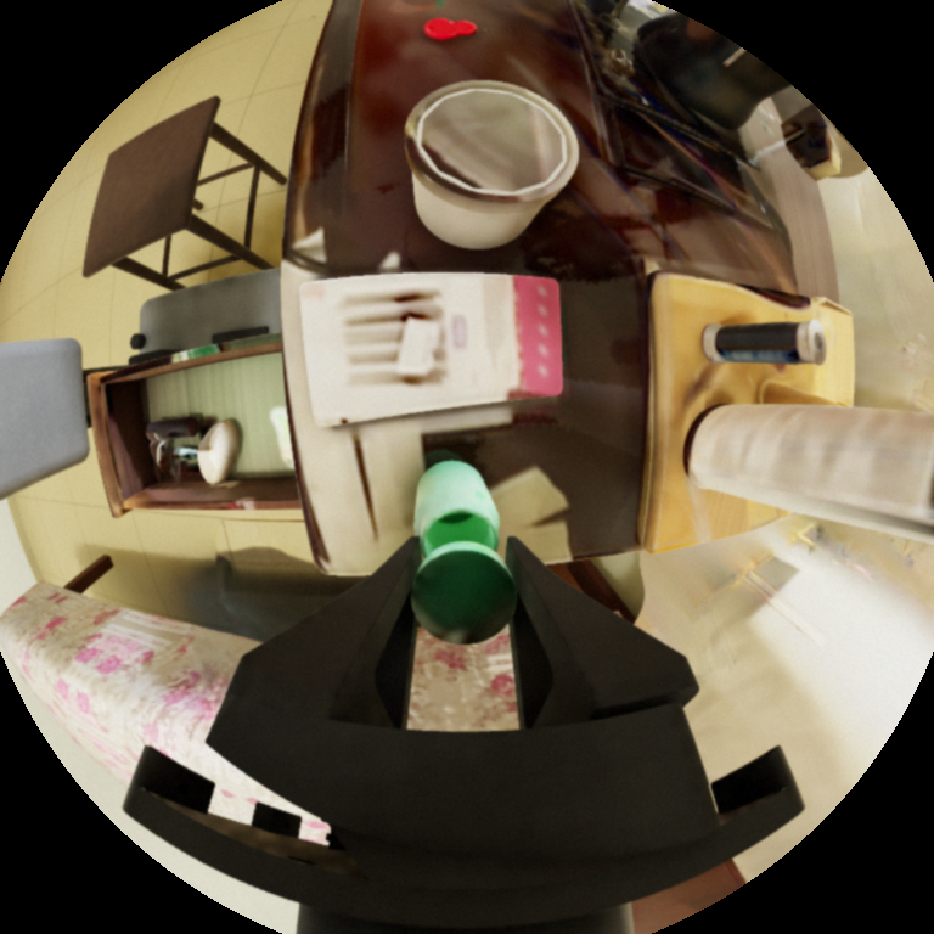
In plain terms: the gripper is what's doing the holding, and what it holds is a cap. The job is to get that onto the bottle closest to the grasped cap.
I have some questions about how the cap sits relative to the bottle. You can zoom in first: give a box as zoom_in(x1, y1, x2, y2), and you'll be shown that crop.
zoom_in(370, 480, 590, 700)
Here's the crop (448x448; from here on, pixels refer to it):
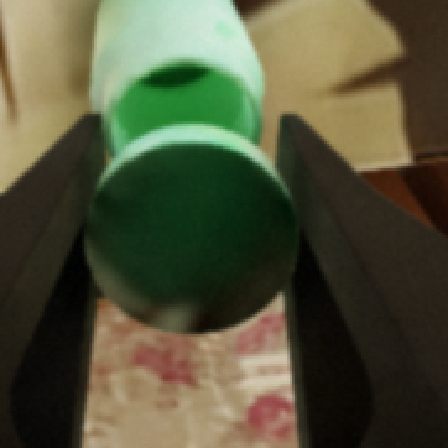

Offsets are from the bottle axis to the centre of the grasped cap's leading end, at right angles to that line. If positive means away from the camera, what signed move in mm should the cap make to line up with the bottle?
-10 mm

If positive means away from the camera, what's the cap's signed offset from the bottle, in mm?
+10 mm

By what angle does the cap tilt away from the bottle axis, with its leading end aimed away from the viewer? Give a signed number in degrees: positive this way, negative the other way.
16
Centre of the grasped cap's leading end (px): (191, 216)
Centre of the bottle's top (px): (184, 131)
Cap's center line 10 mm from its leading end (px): (191, 242)
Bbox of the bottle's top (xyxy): [102, 56, 263, 197]
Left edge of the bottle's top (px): (103, 143)
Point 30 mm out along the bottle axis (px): (206, 254)
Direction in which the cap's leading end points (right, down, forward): [-0.02, -0.02, 1.00]
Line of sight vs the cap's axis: 21°
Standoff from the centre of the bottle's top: 8 mm
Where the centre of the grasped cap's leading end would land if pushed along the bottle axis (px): (186, 186)
